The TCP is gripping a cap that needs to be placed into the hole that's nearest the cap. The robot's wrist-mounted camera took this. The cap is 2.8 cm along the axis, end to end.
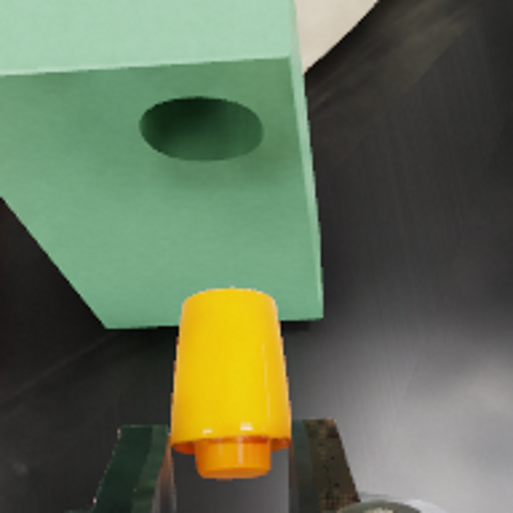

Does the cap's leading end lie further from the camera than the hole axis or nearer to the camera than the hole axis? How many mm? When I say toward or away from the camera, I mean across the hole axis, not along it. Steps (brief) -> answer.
Leading end at (229, 302), hole at (202, 131)
Gap along the axis ≈ 29.5 mm
Pushed straight in, it lands at (229, 143)
Its miss has a component of 11.8 px further from the camera
Scale that way ≈ 3.01 px/mm
Offset = 11.8 / 3.01 = 3.9 mm
=> further, 3.9 mm
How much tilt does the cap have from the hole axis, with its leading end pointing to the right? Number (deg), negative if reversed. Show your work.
Leading end at (229, 302)
20 mm back along its center line: (231, 425)
If it were straight, that would be at (228, 424)
The difference has a component of 2.8 px to the right
At about 6.52 px/mm, that's 2.8 / 6.52 = 0.4 mm
Its back end leans asin(0.4 / 20) = 1° that way, so its leading end points to the left
=> -1
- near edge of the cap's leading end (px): (229, 286)
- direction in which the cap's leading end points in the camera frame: [-0.04, -0.93, 0.36]
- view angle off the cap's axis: 71°
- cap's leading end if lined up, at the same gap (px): (200, 293)
